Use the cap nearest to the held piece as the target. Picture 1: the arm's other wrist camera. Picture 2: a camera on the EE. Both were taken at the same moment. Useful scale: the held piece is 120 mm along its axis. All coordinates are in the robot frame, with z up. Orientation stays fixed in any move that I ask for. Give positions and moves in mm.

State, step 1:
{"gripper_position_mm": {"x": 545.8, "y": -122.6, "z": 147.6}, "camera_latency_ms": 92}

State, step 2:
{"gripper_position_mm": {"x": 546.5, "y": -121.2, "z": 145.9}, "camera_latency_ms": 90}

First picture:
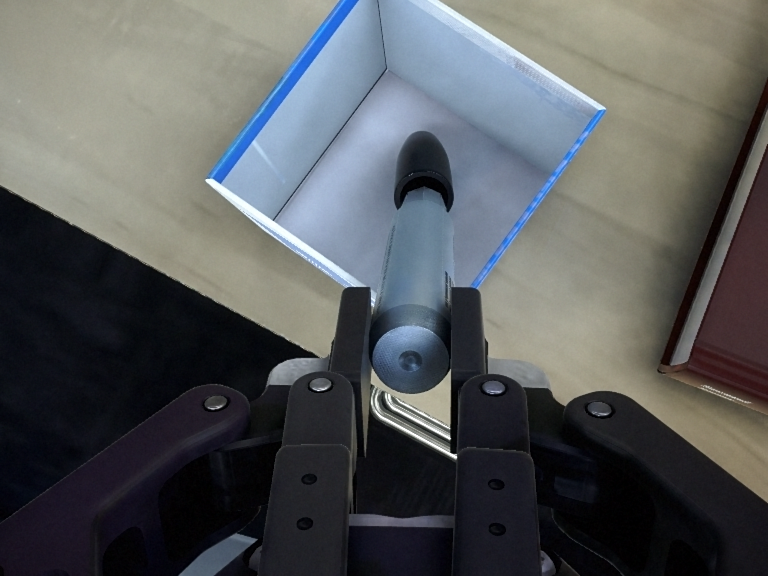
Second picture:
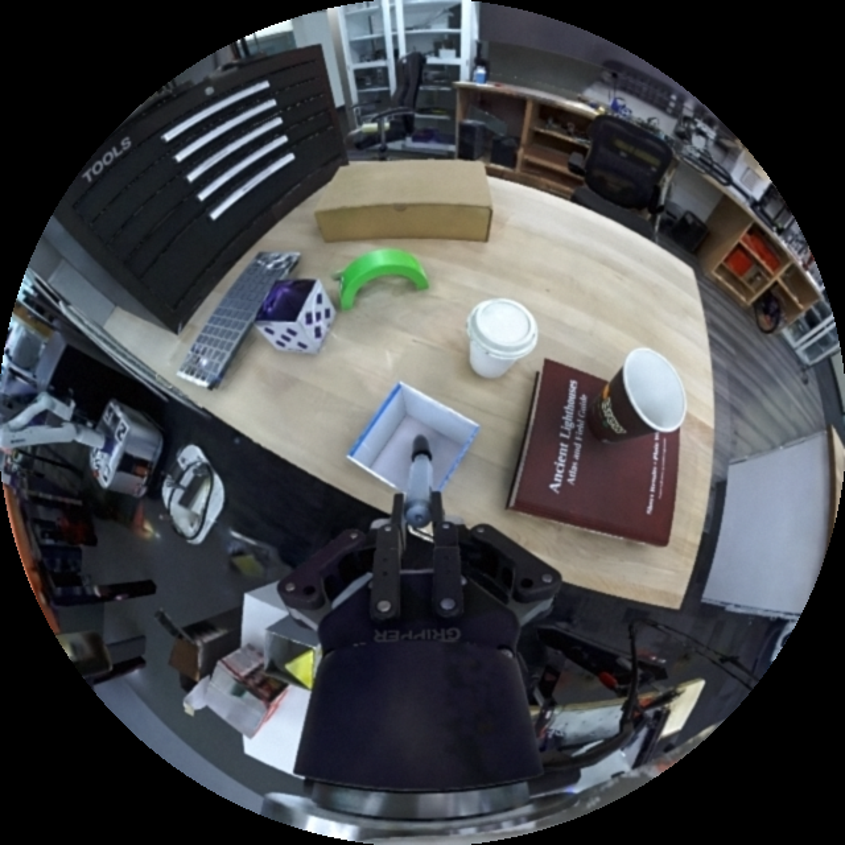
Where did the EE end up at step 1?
{"x": 545.8, "y": -122.6, "z": 147.6}
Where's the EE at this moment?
{"x": 546.5, "y": -121.2, "z": 145.9}
